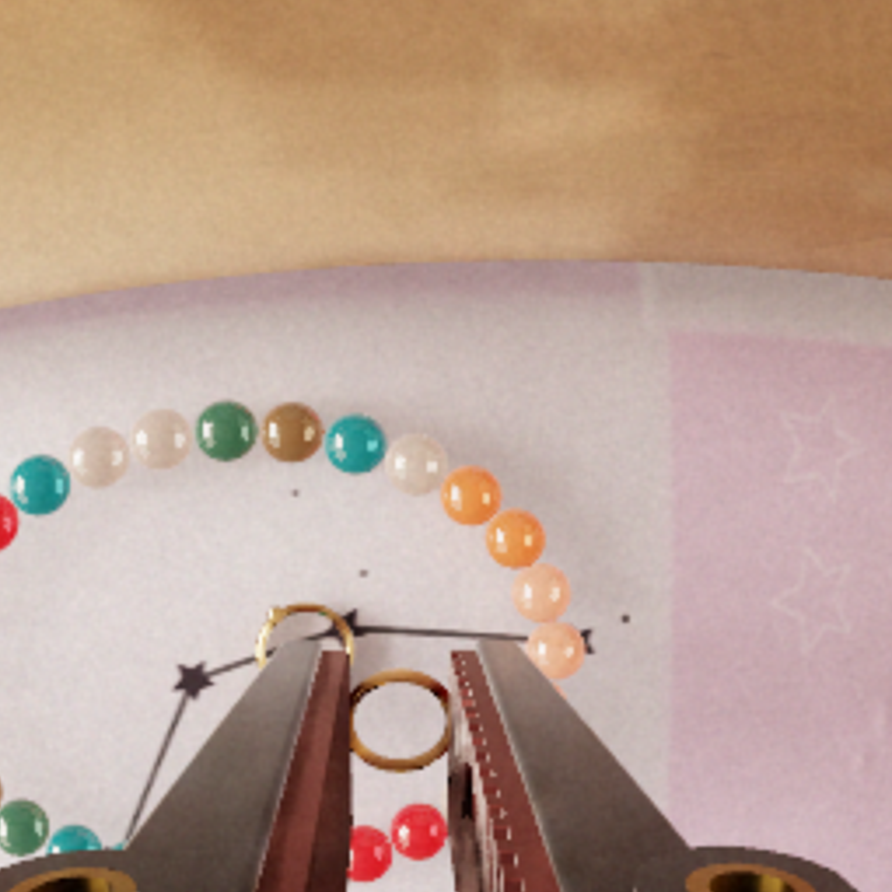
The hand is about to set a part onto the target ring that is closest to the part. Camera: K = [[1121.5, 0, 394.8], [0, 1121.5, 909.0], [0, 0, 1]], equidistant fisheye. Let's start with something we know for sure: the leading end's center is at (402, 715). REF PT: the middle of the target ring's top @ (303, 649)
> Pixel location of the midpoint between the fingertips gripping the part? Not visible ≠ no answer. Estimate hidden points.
(399, 746)
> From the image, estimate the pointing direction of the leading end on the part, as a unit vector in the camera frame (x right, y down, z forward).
[-0.01, -0.63, 0.78]
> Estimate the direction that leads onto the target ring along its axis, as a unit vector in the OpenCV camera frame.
[-0.13, -0.40, 0.90]
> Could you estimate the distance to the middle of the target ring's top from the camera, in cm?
14.3 cm
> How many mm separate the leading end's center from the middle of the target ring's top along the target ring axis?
Can't tell exactly from nearly end-on: about 11 to 26 mm. A look from the side would help.
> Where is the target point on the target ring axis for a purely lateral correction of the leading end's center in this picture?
(314, 685)
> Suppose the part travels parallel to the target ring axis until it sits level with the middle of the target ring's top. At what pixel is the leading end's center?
(379, 676)
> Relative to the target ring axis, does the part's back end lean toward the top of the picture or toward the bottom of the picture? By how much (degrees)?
Can't tell exactly from this view: somewhere between 0.0 degrees and 43.0 degrees down. A closer look or another angle would help.
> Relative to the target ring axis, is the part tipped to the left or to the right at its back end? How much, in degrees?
Unclear from this view: somewhere between 28.0 degrees left and 15.0 degrees right. I'd look again from closer, or from another side.
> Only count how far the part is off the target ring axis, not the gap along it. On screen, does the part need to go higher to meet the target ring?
Yes
